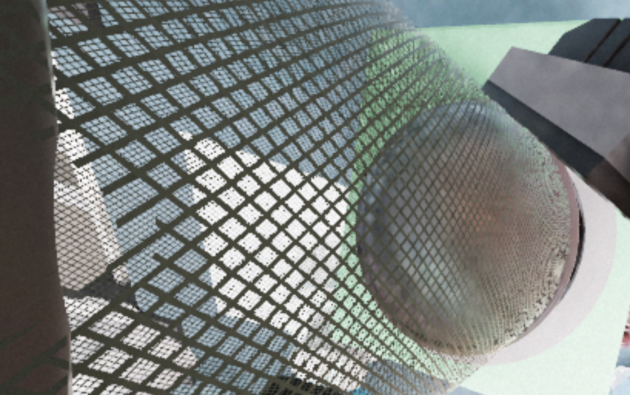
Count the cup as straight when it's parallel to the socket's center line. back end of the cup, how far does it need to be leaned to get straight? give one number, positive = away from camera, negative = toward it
-10°

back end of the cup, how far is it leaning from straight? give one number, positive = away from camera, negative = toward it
+10°
